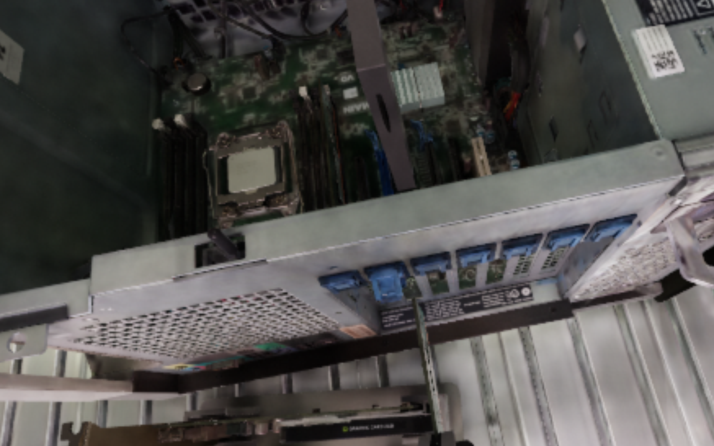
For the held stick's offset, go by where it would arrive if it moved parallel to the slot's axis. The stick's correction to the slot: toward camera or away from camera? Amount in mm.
Away from camera, 19.3 mm.
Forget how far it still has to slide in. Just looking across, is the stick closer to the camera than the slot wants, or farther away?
closer
